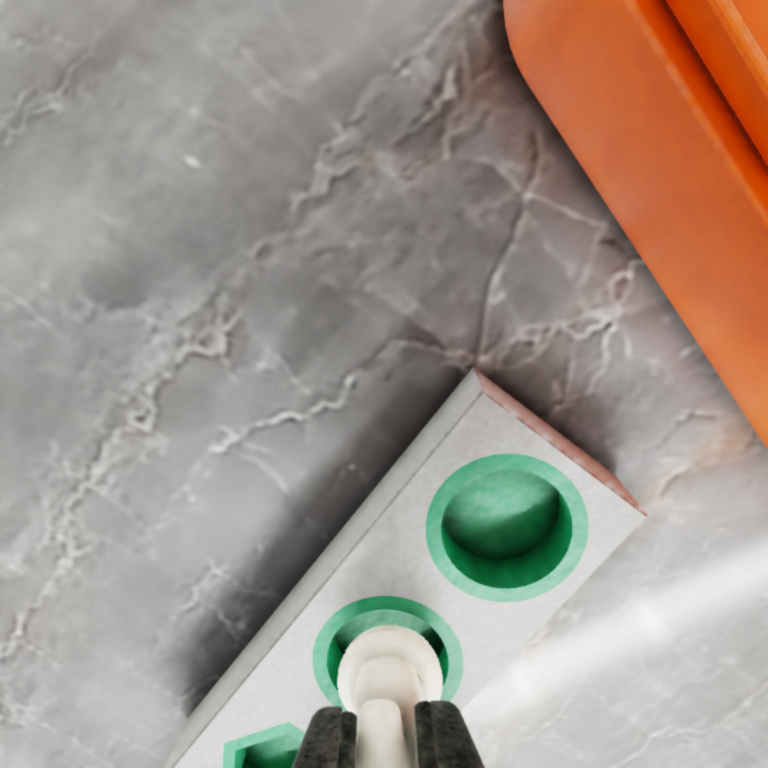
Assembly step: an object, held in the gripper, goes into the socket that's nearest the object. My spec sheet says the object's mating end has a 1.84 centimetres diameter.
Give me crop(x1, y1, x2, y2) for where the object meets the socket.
crop(240, 388, 620, 768)
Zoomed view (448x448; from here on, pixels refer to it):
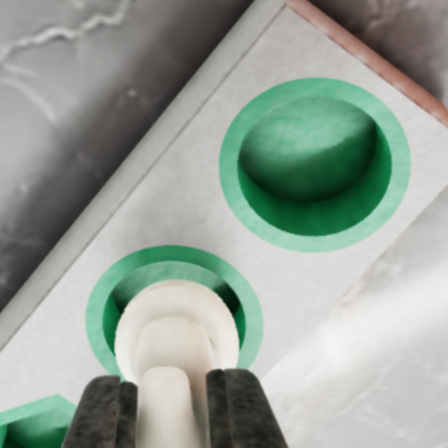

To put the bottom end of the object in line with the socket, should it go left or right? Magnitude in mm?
0.6 mm left

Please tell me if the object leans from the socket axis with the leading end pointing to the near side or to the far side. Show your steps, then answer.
If it were straight, the object would be seen about 38° from end-on
It's seen about 34° from end-on
Its rear end leans 38 - 34 = 4° to the near side, so its leading end points to the far side
Final answer: far side

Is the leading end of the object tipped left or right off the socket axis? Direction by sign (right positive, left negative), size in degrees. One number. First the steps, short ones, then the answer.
Leading end at (177, 329)
20 mm back along its center line: (172, 424)
If it were straight, that would be at (171, 433)
The difference has a component of 0.6 px right
At about 7.86 px/mm, that's 0.6 / 7.86 = 0.1 mm
Its rear end leans asin(0.1 / 20) = 0° that way
Final answer: 0

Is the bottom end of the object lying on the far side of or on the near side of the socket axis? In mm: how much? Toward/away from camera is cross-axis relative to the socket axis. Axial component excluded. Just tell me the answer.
5.0 mm to the near side

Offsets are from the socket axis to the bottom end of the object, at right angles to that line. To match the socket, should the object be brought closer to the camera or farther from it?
Farther
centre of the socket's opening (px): (173, 325)
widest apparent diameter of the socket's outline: 144 px
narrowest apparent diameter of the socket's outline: 124 px
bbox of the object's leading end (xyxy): [120, 275, 235, 381]
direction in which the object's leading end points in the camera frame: [0.04, -0.16, 0.99]
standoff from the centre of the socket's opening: 7.4 mm
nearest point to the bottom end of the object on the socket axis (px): (171, 356)
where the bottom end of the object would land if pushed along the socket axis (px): (179, 298)
